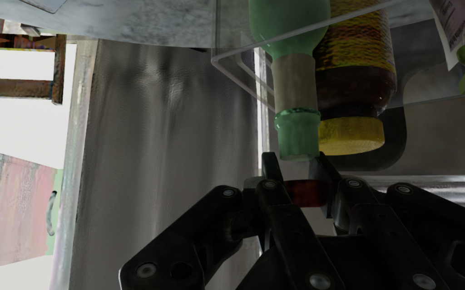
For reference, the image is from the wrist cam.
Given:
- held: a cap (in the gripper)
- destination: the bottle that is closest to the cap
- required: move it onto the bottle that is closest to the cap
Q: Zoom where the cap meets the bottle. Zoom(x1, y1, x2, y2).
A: zoom(240, 120, 340, 220)
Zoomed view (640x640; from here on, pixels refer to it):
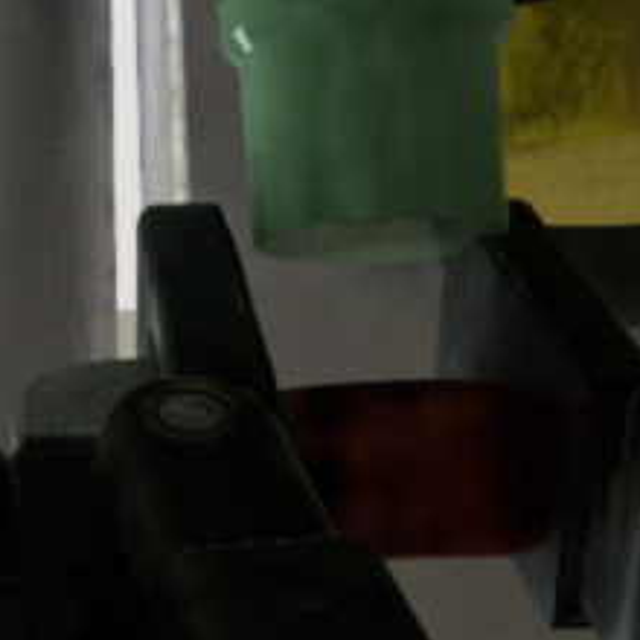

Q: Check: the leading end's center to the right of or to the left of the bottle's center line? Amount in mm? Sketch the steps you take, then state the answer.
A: Leading end at (363, 396), bottle at (379, 243)
Gap along the axis ≈ 13.6 mm
Pushed straight on, it lands at (353, 234)
Its miss has a component of 25.3 px to the left
Scale that way ≈ 12.01 px/mm
Offset = 25.3 / 12.01 = 2.1 mm
=> left, 2.1 mm

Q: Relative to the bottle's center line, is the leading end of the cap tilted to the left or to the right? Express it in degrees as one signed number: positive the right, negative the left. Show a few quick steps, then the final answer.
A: Leading end at (363, 396)
10 mm back along its center line: (374, 519)
If it were straight, that would be at (371, 519)
The difference has a component of 2.5 px to the right
At about 12.61 px/mm, that's 2.5 / 12.61 = 0.2 mm
Its back end leans asin(0.2 / 10) = 1° that way, so its leading end points to the left
=> -1

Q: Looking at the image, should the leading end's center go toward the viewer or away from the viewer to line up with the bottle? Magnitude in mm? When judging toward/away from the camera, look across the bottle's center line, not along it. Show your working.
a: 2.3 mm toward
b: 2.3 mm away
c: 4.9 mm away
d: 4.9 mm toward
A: Leading end at (363, 396), bottle at (379, 243)
Gap along the axis ≈ 13.6 mm
Pushed straight on, it lands at (353, 234)
Its miss has a component of 10.3 px toward the viewer
Scale that way ≈ 2.11 px/mm
Offset = 10.3 / 2.11 = 4.9 mm
=> c

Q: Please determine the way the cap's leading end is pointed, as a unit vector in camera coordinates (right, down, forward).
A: [-0.03, -0.97, 0.23]

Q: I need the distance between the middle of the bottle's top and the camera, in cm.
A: 16.4 cm

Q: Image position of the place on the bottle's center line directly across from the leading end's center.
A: (390, 401)
